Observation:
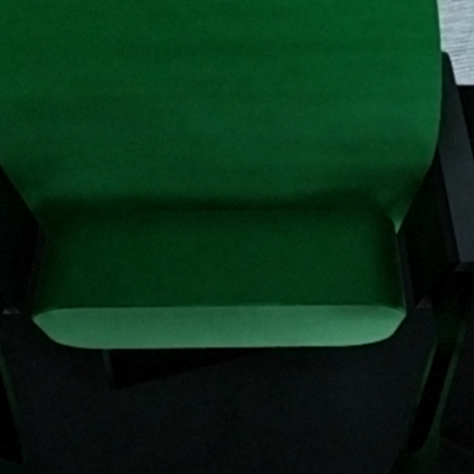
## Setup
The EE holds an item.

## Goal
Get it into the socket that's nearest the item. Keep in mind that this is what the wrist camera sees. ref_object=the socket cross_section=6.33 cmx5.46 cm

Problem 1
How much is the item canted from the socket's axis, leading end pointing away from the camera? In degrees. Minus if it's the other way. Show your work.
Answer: If it were straight, the item would be seen about 23° from end-on
It's seen about 22° from end-on
Its rear end leans 23 - 22 = 1° closer to the camera, so its leading end points farther from the camera
=> 1
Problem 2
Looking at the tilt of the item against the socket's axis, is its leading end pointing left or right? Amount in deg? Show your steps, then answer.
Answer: Leading end at (227, 209)
50 mm back along its center line: (219, 80)
If it were straight, that would be at (231, 75)
The difference has a component of 12.7 px left
At about 6.67 px/mm, that's 12.7 / 6.67 = 1.9 mm
Its rear end leans asin(1.9 / 50) = 2° that way, so its leading end points right
=> right, 2°
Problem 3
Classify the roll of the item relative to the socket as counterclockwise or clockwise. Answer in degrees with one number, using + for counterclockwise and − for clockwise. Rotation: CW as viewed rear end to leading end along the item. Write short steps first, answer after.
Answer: Across its leading end, its midline runs from (76, 210) to (375, 208)
Matched to the socket, that would run from (75, 245) to (367, 176)
So it's rolled about 13° clockwise
=> -13
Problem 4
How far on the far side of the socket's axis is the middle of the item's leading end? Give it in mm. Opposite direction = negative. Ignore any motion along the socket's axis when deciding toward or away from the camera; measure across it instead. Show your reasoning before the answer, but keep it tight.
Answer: Leading end at (227, 209), socket at (226, 233)
Gap along the axis ≈ 21.4 mm
Pushed straight in, it lands at (225, 246)
Its miss has a component of 13.0 px closer to the camera
Scale that way ≈ 4.12 px/mm
Offset = 13.0 / 4.12 = 3.2 mm
=> -3.2
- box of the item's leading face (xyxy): [69, 99, 378, 349]
